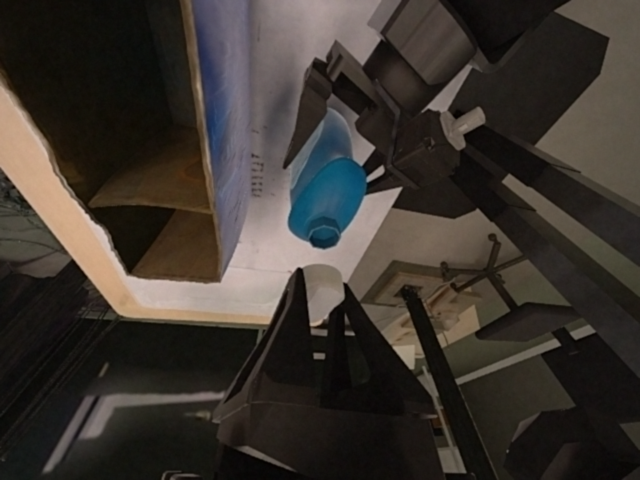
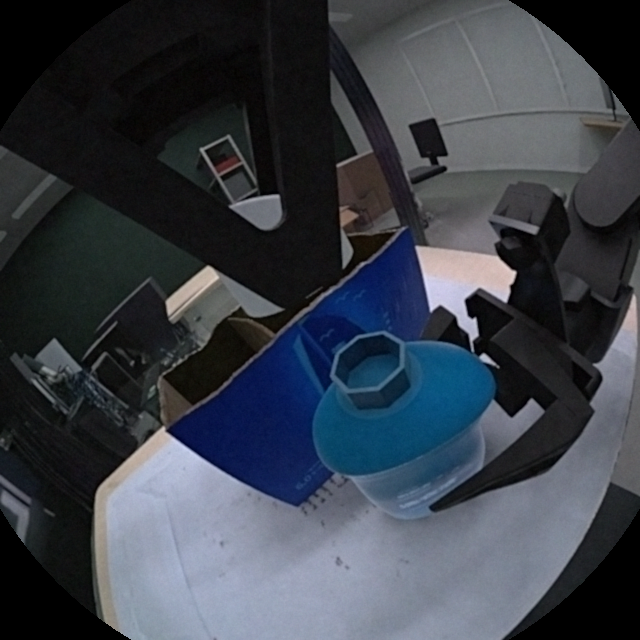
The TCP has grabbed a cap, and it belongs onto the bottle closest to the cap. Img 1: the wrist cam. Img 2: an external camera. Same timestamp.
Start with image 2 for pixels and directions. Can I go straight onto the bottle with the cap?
Not yet. Tilt the cap's back end 3° closer to the camera, pivoting on its leading end. Shift the cap 6.1 mm right and 3.1 mm closer to the camera. Then slide it straight on.
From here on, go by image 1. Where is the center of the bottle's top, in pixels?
(324, 238)
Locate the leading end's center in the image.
(318, 278)
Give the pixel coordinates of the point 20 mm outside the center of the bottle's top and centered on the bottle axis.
(326, 258)
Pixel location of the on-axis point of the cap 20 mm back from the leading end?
(318, 305)
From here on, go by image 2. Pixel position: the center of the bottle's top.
(367, 359)
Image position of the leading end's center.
(296, 276)
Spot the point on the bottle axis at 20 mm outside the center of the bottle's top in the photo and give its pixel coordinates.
(343, 313)
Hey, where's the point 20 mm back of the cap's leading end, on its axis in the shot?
(255, 210)
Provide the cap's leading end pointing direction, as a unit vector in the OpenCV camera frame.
[0.46, 0.74, 0.48]
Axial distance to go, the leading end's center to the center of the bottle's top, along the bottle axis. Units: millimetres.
35.1 mm
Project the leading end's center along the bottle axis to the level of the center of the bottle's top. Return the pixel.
(347, 363)
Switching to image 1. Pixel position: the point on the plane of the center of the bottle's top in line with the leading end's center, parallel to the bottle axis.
(316, 241)
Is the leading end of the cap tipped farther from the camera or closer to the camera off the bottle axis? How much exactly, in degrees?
farther, 1°
